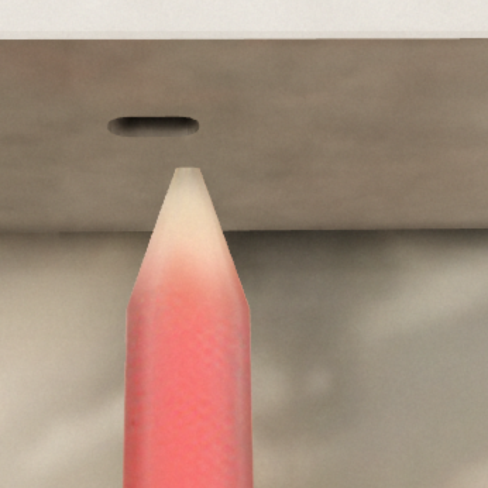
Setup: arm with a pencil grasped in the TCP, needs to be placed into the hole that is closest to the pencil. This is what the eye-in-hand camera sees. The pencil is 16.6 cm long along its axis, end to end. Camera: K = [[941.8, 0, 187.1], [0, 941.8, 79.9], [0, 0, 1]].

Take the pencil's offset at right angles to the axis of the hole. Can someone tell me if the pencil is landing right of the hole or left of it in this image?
It's landing right of it.

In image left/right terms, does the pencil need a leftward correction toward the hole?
Yes

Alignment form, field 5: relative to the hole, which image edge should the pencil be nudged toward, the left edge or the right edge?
Left edge

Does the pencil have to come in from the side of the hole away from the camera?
No

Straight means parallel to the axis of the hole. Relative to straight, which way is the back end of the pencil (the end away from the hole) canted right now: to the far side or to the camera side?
Far side
